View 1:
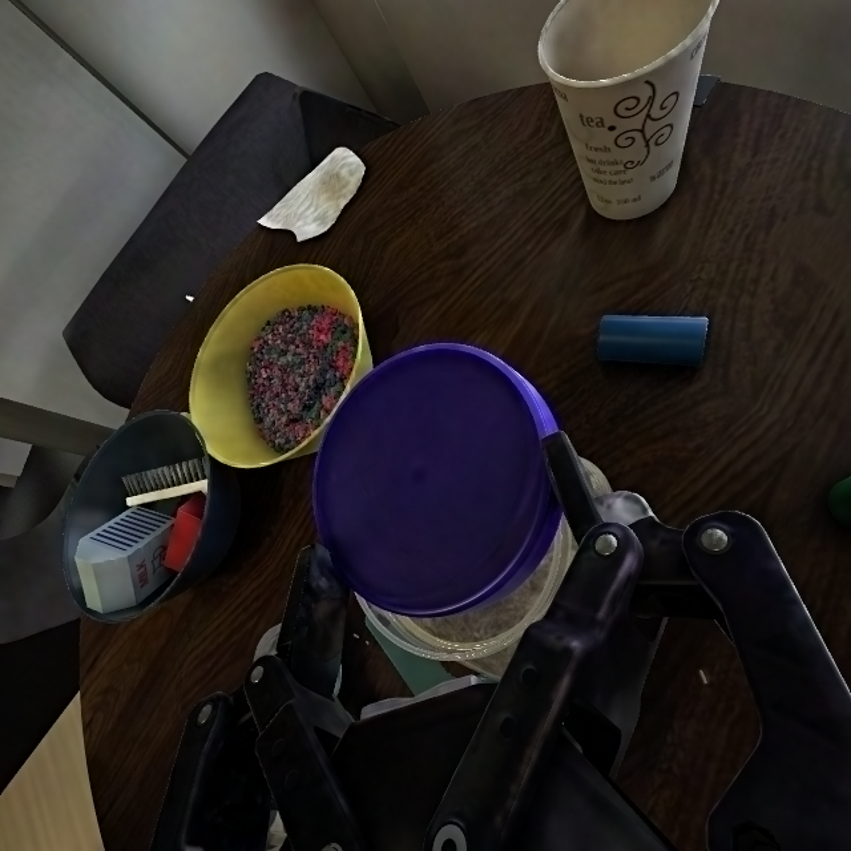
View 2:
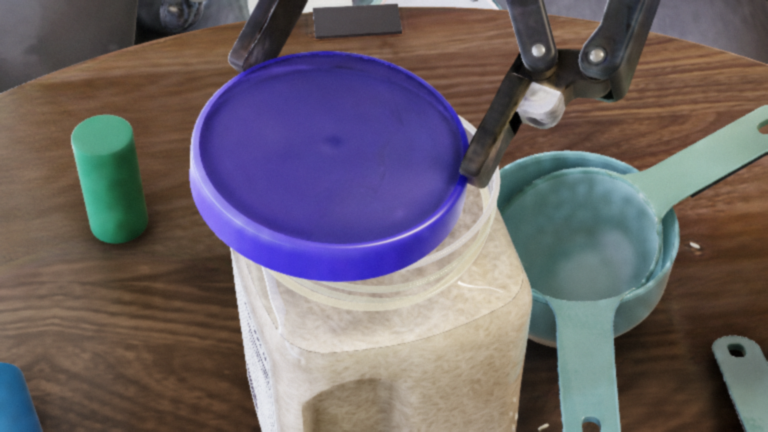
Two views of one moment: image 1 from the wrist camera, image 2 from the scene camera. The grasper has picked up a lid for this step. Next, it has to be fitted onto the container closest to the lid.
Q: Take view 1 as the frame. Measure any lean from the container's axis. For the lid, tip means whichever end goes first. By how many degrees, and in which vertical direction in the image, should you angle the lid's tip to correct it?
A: 3.8° down
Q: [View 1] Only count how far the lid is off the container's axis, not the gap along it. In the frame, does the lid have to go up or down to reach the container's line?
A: It has to go down in the frame.
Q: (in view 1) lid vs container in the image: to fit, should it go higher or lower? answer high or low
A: low
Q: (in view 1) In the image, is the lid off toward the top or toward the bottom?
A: Top
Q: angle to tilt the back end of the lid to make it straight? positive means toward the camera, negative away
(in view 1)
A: +3.7°
